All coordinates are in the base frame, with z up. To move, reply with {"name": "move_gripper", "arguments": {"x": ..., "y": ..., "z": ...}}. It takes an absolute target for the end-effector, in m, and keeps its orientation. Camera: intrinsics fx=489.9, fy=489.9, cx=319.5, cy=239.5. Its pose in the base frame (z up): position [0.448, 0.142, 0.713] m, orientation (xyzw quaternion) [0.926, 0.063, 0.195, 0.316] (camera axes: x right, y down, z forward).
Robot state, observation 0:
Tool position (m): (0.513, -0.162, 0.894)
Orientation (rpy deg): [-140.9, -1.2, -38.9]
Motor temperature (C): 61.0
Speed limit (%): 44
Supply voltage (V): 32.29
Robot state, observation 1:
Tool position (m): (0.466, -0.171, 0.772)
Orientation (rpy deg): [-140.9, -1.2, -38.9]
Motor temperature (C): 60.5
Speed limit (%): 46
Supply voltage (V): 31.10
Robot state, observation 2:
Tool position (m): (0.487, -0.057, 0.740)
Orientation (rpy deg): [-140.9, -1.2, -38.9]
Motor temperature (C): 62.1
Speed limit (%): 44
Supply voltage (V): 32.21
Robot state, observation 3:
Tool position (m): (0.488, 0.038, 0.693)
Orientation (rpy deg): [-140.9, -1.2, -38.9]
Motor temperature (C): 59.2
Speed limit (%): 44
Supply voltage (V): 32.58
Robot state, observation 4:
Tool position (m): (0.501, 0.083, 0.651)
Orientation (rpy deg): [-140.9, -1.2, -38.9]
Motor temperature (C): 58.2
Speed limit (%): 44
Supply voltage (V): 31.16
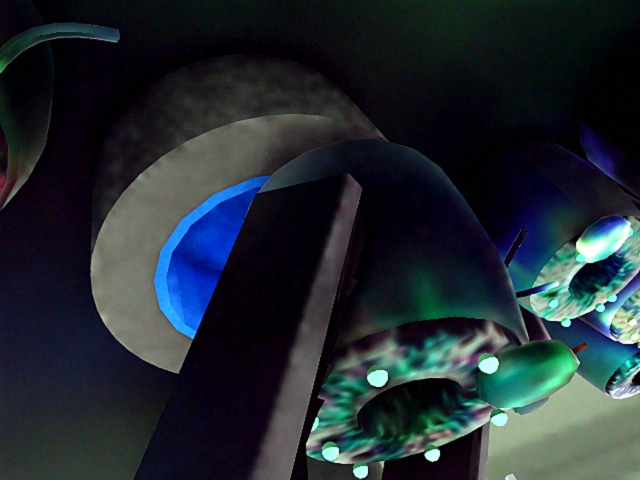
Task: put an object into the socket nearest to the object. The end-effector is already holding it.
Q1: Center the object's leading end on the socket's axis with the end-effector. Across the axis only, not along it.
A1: {"name": "move_gripper", "arguments": {"x": 0.488, "y": 0.065, "z": 0.651}}
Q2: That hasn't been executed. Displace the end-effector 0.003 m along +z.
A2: {"name": "move_gripper", "arguments": {"x": 0.501, "y": 0.083, "z": 0.654}}
